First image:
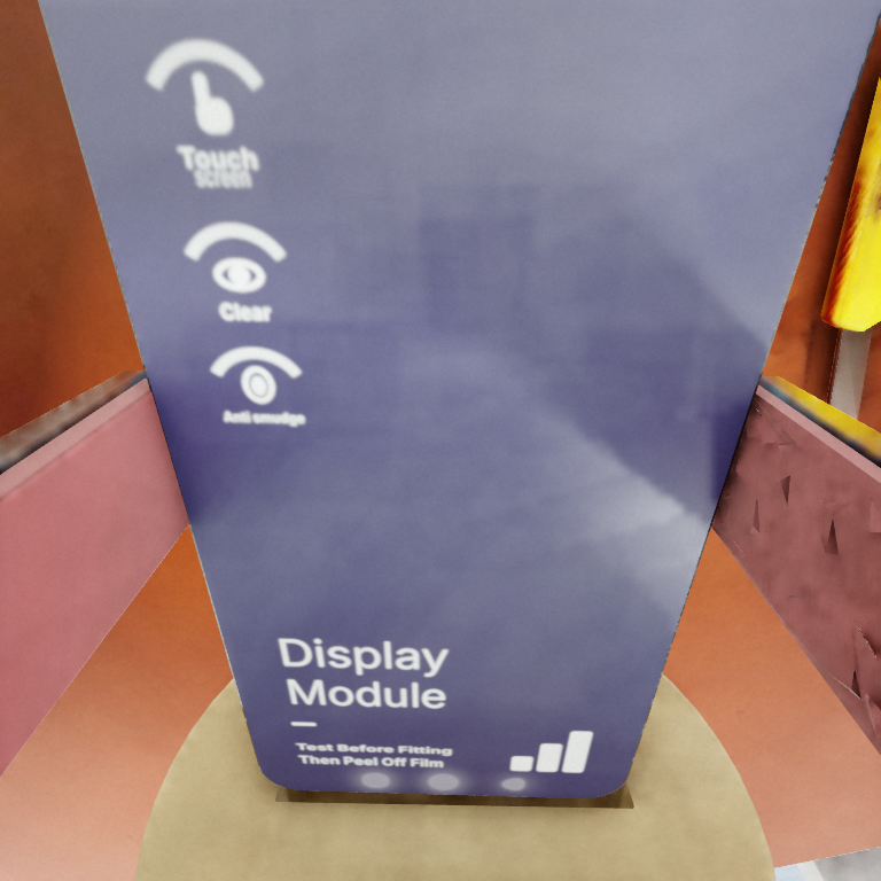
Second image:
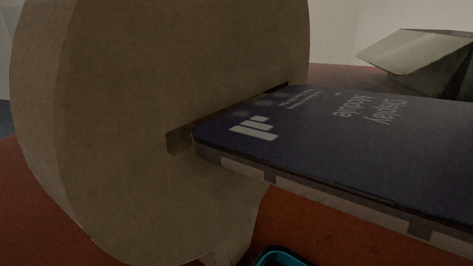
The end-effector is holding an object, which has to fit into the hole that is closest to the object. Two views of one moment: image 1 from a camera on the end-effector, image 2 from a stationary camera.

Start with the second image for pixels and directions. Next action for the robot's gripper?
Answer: Swing the object's back end 4 deg down in the image and 2 deg farther from the camera, pivoting on its leading end. Shift the object 1.0 mm down in the image and 2.4 mm closer to the camera. Then push it straight in.
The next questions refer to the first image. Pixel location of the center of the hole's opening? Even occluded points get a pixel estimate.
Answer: (454, 785)
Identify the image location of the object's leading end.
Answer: (442, 778)
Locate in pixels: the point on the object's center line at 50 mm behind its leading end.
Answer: (445, 618)
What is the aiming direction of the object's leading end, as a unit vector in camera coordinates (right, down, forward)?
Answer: [-0.01, 0.85, 0.53]
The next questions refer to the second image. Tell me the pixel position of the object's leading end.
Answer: (252, 109)
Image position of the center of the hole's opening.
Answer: (244, 109)
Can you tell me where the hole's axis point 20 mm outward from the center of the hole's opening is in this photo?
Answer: (291, 123)
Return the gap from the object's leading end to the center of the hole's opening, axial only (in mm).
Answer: 2.2 mm
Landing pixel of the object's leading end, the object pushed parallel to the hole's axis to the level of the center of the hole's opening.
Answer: (247, 108)
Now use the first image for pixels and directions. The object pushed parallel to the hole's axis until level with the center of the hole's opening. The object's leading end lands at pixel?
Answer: (442, 784)
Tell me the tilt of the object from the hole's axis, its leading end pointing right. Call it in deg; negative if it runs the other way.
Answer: 0
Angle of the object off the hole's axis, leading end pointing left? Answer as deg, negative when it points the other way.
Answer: 0
